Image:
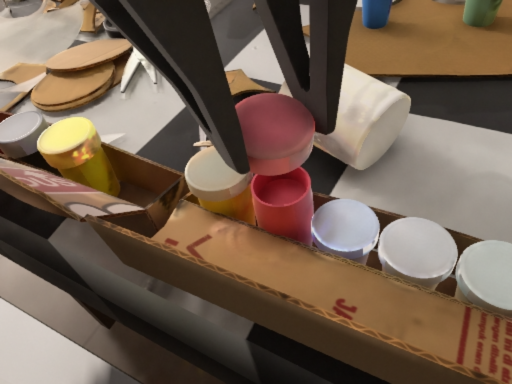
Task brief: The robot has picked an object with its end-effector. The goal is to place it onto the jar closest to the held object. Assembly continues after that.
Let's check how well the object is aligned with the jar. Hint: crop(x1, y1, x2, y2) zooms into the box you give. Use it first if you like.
crop(170, 50, 380, 260)
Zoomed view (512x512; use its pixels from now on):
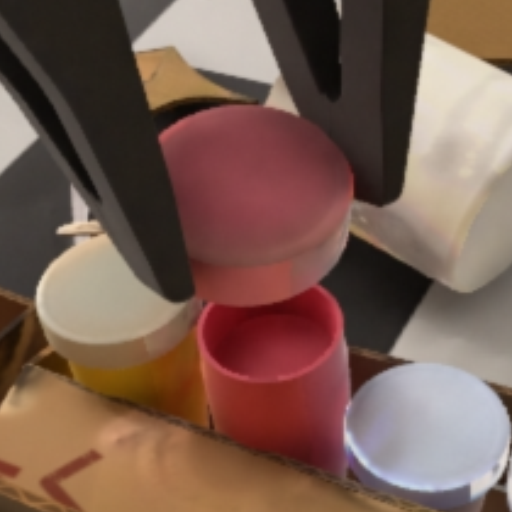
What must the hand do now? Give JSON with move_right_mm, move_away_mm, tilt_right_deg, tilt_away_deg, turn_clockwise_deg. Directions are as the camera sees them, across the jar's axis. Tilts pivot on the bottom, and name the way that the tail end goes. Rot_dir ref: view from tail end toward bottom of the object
{"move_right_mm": 1.6, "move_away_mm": 5.1, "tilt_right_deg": -6, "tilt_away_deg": 10, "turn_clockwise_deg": 0}
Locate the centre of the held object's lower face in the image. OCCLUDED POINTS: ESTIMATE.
(243, 222)
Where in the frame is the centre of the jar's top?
(269, 325)
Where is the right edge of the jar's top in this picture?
(342, 314)
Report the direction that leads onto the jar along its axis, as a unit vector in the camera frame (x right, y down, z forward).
[0.14, 0.66, 0.74]
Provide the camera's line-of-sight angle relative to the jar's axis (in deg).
42.9
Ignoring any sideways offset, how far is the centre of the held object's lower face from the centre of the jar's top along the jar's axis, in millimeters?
28.2 mm
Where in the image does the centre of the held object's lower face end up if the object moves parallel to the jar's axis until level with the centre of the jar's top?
(263, 349)
